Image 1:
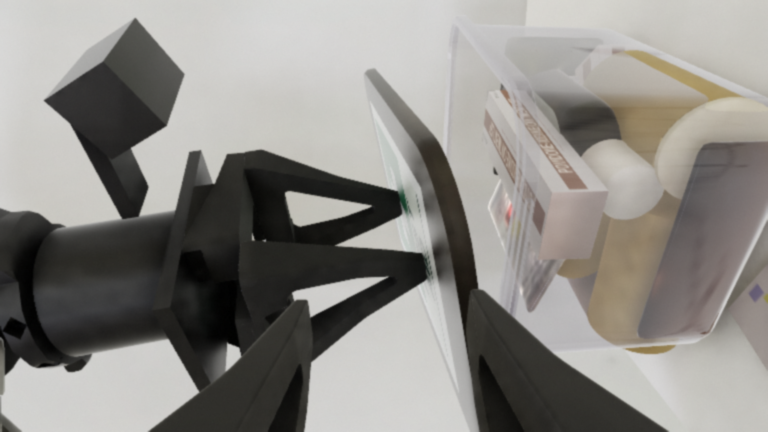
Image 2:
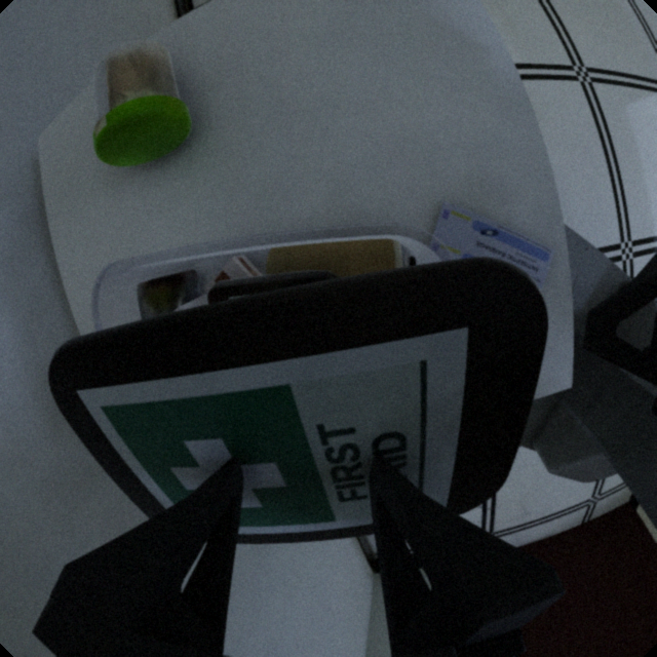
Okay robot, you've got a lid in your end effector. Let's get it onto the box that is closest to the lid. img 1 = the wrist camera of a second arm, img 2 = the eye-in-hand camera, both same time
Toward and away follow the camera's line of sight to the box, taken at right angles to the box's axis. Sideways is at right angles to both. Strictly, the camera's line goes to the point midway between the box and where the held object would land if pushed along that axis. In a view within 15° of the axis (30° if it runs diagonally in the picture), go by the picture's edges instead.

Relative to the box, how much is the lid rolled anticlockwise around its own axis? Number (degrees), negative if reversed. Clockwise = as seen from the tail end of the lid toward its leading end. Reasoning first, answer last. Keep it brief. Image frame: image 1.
Across its leading end, its midline runs from [395, 91] to [440, 324]
Matched to the box, that would run from [398, 94] to [438, 318]
So it's rolled about 5° anticlockwise
Answer: 5
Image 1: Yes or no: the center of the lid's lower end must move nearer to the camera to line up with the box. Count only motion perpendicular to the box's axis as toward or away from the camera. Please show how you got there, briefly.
Image 1: leading end at [421, 223], box at [464, 167]
Image 2: leading end at [293, 458], box at [246, 388]
Let g be the gap along the axis, d the offset away from image 1's camera, and s the offset downward in image 1
s ≈ 27.7 mm
In image 1 it looks 21.2 mm out along the axis: 0.99 g + 0.16 d - 0.01 s = 21.2
In image 2 it looks 11.0 mm out along the axis: 0.6 g + 0.76 d + 0.23 s = 11.0
Solving: g = 23.7 mm, d = -12.7 mm
Answer: No
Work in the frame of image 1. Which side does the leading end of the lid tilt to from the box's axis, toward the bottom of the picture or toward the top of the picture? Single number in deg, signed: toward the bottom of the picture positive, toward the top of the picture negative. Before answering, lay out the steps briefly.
Leading end at [421, 223]
10 mm back along its center line: [401, 228]
If it were straight, that would be at [401, 224]
The difference has a component of 4.6 px toward the bottom of the picture
At about 2.02 px/mm, that's 4.6 / 2.02 = 2.3 mm
Its tail end leans asin(2.3 / 10) = 13° that way, so its leading end points toward the top of the picture
Answer: -13
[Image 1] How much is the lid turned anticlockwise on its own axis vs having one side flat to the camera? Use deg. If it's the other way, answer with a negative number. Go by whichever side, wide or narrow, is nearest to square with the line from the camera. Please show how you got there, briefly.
Across its leading end, its midline runs from [395, 91] to [440, 324]
Square to the camera, that would run from [387, 95] to [455, 354]
So it's rolled about 30° clockwise
Answer: -30
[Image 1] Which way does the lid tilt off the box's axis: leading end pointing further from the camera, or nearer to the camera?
Further
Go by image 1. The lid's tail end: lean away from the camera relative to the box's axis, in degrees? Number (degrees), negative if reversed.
-4
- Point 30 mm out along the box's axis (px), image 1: [406, 169]
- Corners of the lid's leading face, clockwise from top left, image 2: [35, 348], [548, 248], [494, 495], [173, 532]
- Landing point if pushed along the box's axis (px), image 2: [306, 423]
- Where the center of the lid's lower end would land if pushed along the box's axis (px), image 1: [469, 222]
